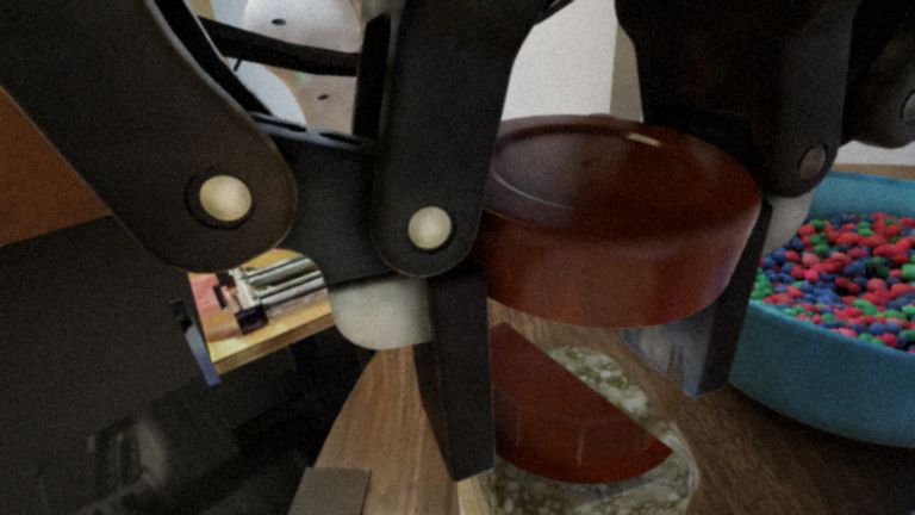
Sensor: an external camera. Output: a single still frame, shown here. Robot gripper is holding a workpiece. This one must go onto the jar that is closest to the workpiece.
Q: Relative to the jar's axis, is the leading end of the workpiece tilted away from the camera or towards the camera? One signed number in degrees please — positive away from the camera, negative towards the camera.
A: +5

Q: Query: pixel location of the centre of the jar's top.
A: (569,340)

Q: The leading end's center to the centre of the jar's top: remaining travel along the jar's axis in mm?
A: 22 mm

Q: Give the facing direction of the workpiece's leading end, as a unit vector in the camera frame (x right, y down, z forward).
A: [0.00, 0.82, 0.58]

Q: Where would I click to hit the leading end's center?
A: (576,231)

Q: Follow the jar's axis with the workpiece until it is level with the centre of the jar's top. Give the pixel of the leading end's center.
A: (566,339)

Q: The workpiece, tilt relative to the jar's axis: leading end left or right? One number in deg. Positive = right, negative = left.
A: -5

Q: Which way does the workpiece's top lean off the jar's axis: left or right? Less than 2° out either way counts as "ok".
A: right

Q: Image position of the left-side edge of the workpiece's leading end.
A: (442,213)

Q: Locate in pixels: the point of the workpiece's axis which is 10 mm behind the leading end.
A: (586,173)

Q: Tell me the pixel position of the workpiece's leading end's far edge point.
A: (582,174)
